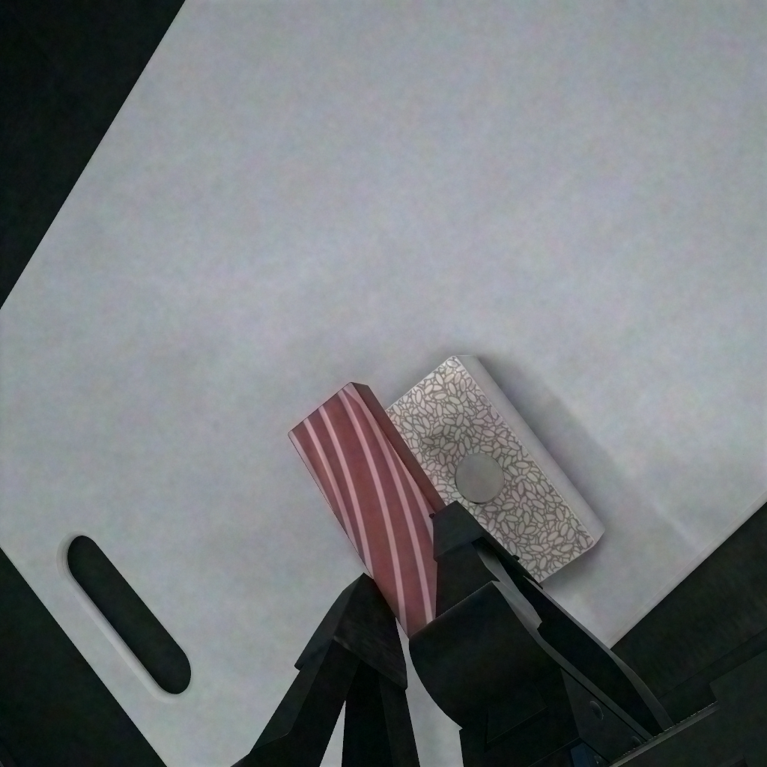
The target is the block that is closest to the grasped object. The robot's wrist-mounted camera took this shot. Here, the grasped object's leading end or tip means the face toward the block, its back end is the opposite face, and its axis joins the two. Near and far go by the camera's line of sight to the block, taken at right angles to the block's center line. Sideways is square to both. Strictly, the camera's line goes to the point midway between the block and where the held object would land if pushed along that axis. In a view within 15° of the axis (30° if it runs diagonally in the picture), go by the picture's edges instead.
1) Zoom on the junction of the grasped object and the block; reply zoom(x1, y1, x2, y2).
zoom(170, 320, 580, 730)
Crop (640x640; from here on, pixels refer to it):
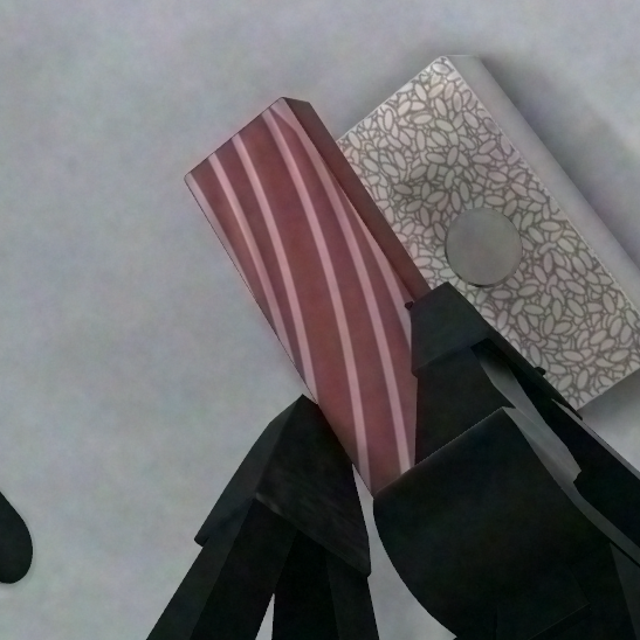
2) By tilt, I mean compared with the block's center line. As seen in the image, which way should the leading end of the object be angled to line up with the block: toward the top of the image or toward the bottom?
top
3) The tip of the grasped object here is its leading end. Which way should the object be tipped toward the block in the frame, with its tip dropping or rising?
rising
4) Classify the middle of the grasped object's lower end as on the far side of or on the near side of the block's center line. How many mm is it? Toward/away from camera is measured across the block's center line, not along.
far side, 9.9 mm
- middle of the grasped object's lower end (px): (369, 315)
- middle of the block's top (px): (480, 248)
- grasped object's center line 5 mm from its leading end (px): (356, 317)
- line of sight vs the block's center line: 19°
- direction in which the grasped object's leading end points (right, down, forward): [0.45, 0.10, 0.89]
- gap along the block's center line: 39.1 mm
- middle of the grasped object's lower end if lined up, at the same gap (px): (412, 283)
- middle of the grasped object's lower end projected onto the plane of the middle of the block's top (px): (442, 276)
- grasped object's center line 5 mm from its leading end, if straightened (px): (358, 321)
